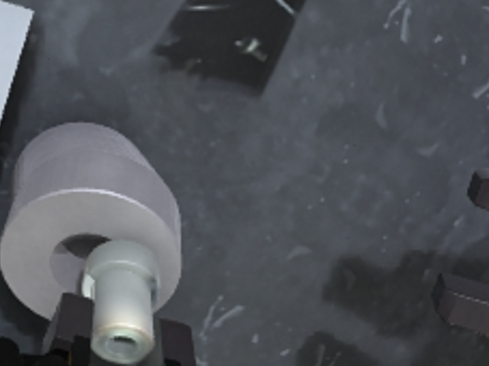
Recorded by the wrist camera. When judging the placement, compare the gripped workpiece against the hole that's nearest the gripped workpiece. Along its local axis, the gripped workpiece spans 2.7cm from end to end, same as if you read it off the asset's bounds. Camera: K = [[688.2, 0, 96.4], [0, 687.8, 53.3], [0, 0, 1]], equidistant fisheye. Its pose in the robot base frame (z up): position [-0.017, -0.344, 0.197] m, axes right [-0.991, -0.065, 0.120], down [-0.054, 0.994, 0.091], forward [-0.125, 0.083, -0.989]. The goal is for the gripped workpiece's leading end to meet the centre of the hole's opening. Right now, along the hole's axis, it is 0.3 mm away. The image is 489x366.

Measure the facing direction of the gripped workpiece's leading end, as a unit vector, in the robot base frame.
[-0.19, -0.31, -0.93]
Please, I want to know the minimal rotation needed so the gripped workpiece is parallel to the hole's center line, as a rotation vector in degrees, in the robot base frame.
[1, -1, 0]
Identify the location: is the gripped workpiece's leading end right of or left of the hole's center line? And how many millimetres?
Right, 9 mm
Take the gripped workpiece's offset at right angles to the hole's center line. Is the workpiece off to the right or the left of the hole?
It's off to the right.
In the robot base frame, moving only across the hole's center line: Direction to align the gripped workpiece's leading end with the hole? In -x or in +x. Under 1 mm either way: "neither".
+x
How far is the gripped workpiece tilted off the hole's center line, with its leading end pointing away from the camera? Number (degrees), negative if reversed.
-1.0
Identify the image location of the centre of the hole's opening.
(88, 266)
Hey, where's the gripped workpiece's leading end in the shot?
(122, 268)
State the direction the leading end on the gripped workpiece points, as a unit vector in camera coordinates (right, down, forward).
[0.10, -0.38, 0.92]
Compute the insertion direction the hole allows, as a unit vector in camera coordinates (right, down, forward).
[0.08, -0.37, 0.93]
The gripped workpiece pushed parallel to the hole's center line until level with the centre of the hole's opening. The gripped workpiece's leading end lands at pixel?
(122, 268)
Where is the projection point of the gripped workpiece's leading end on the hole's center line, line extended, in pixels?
(88, 267)
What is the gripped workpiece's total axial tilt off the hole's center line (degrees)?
1.2°
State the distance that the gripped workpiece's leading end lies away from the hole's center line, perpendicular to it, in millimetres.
9 mm
